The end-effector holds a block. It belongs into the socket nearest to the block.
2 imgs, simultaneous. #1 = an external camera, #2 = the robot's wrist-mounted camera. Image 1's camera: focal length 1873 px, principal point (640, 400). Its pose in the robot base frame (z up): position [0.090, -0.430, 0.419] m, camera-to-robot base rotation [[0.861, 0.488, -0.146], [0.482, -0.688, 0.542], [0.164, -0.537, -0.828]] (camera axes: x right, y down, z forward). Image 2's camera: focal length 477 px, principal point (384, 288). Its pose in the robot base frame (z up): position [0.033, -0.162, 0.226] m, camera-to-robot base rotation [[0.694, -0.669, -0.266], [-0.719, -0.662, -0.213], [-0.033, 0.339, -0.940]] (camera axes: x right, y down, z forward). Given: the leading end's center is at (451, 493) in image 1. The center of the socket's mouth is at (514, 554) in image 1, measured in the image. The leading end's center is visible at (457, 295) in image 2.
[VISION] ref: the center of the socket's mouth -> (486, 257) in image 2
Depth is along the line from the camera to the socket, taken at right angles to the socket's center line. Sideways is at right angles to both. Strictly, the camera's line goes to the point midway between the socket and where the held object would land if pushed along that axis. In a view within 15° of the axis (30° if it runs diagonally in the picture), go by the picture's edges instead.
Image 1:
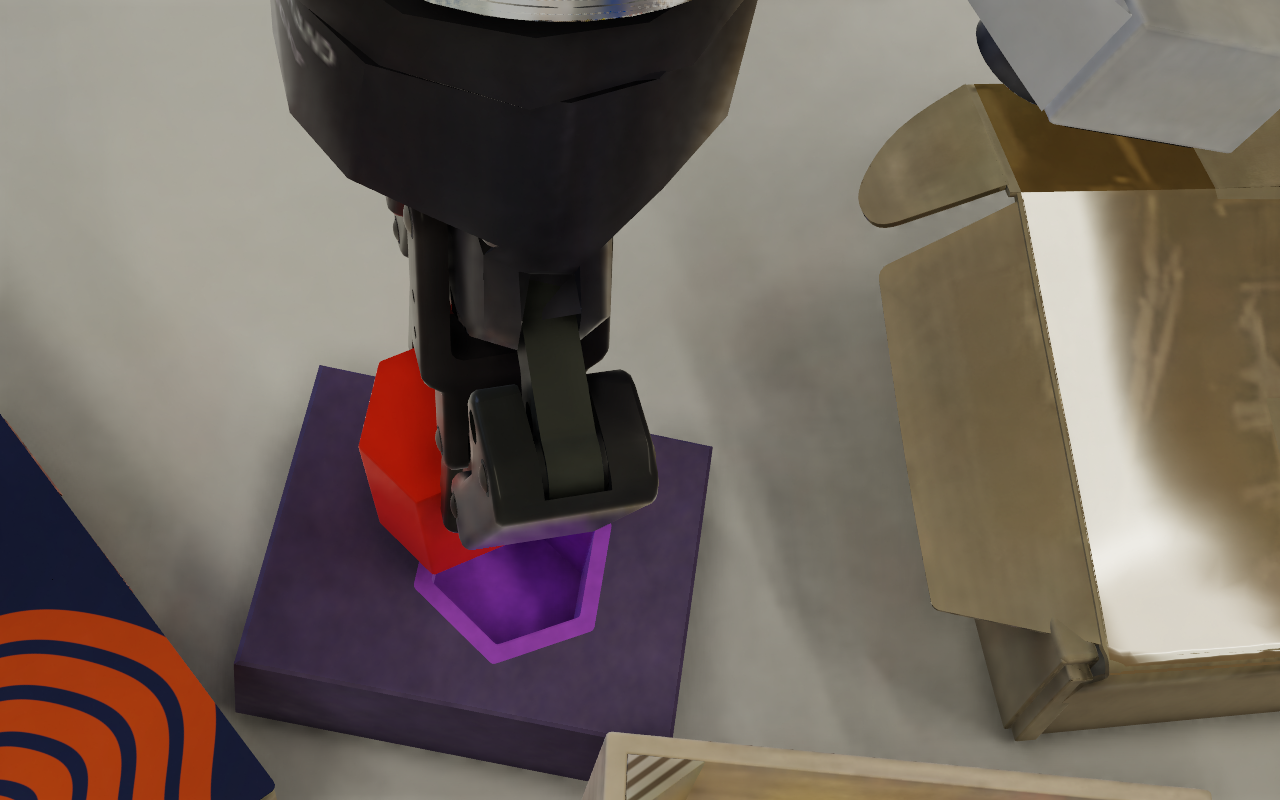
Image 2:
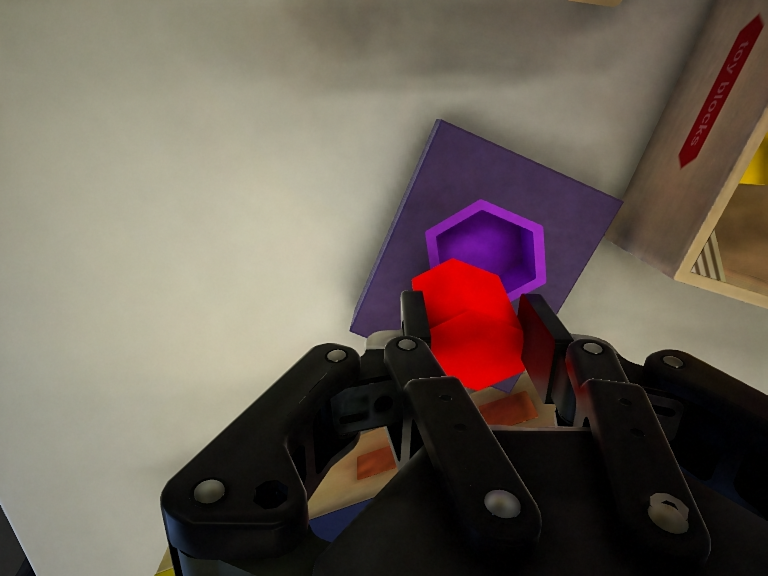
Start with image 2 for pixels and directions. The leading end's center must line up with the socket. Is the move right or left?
Right
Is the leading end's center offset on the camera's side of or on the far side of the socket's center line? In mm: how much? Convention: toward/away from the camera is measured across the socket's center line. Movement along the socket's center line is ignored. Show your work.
Image 2: leading end at (457, 295), socket at (486, 257)
Image 1: leading end at (451, 493), socket at (514, 554)
Let g be the gap along the axis, d the offset away from image 2's camera, and s the offset to the right in image 2
s ≈ -17.5 mm
In image 2 it looks 7.3 mm out along the axis: 0.33 g + 0.94 d + 0.12 s = 7.3
In image 1 it looks 10.6 mm out along the axis: 0.48 g - 0.67 d - 0.56 s = 10.6
Solving: g = 10.5 mm, d = 6.3 mm
Answer: 6.3 mm to the far side
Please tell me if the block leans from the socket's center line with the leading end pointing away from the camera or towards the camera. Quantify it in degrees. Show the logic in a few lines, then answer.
Leading end at (457, 295)
30 mm back along its center line: (469, 337)
If it were straight, that would be at (466, 324)
The difference has a component of 13.2 px away from the camera
At about 2.51 px/mm, that's 13.2 / 2.51 = 5.3 mm
Its back end leans asin(5.3 / 30) = 10° that way, so its leading end points towards the camera
Answer: 10° towards
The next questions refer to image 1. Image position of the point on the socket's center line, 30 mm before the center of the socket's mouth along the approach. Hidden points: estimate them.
(529, 491)
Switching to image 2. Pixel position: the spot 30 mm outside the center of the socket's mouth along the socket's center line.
(500, 280)
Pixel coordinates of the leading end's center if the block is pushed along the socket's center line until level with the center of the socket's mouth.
(454, 286)
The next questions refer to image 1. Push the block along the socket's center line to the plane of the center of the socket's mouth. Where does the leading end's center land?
(447, 515)
